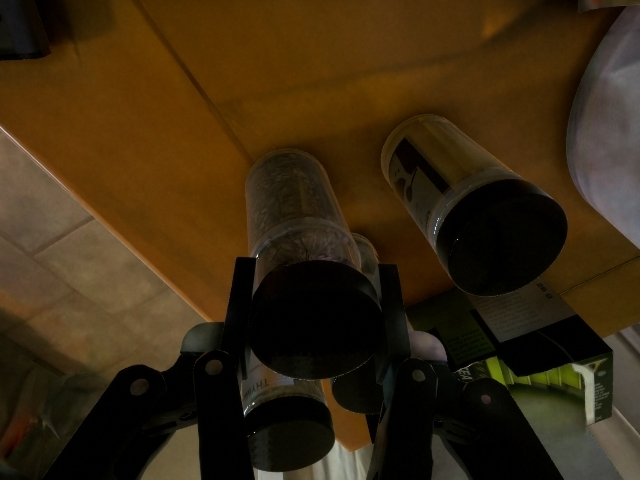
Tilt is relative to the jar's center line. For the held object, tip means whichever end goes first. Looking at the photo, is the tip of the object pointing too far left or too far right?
It's pointing too far right.
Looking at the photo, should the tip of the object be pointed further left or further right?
It should be pointed further left.
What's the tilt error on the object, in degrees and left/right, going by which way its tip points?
4.7° right
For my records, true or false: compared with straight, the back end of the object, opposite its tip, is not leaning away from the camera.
True
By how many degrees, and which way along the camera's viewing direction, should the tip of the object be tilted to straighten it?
1.5° toward the camera
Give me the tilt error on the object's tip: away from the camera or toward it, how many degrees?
Away from the camera, 1.5°
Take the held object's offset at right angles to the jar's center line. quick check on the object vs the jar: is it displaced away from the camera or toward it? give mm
away from the camera, 2.4 mm
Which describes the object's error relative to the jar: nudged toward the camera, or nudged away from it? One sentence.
It's nudged away from the camera.
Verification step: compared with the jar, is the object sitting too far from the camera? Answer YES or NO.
YES
